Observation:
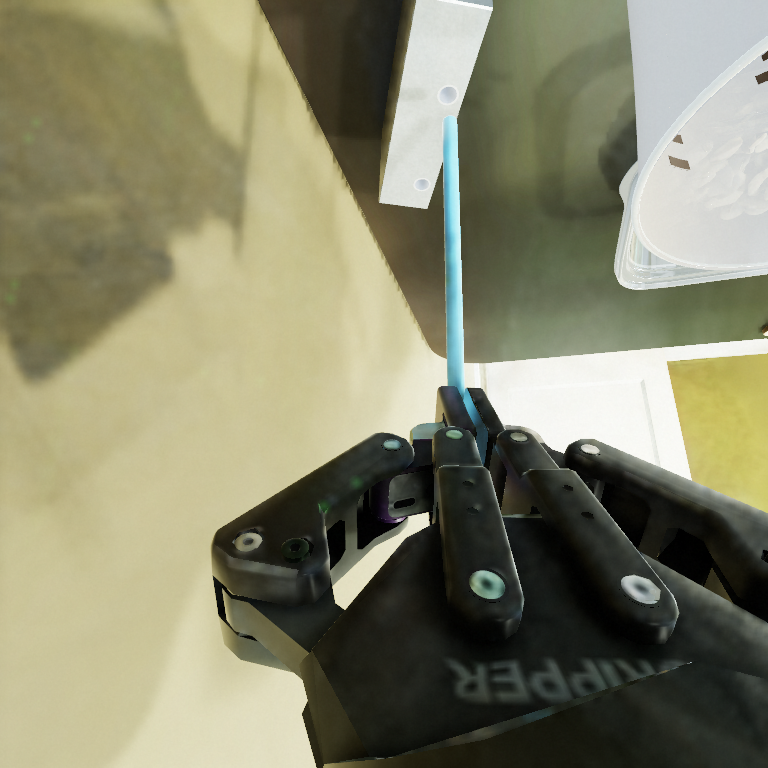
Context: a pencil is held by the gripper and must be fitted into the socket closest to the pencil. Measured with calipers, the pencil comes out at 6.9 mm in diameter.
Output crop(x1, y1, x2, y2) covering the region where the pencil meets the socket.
crop(380, 70, 500, 190)
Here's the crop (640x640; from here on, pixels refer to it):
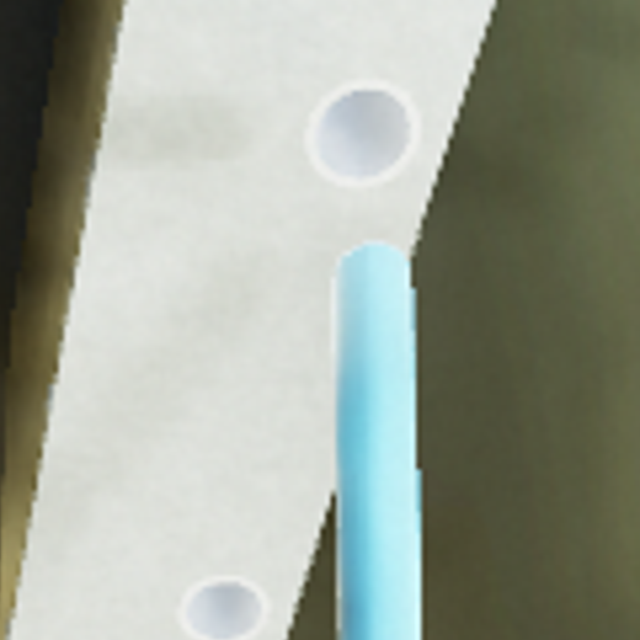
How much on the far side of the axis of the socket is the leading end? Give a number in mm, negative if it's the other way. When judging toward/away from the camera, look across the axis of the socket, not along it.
0
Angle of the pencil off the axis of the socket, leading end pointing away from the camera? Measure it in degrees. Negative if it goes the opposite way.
-6.1
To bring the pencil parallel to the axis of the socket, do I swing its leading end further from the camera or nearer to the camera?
further
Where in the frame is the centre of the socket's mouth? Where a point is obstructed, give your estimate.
(362, 134)
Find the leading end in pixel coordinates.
(371, 268)
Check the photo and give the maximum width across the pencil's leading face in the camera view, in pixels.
80
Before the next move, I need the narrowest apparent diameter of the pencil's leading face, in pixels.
63
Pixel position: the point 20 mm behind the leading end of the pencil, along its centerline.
(375, 456)
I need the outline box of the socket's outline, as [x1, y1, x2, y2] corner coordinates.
[315, 88, 409, 178]
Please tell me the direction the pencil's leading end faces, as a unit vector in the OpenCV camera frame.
[0.02, -0.97, 0.25]
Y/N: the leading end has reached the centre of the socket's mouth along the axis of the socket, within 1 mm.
no
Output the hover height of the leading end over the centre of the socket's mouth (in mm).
17
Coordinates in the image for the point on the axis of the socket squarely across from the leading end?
(366, 266)
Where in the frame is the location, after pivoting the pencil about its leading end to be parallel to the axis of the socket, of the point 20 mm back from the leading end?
(375, 437)
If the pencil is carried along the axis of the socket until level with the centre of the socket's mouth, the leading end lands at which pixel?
(367, 136)
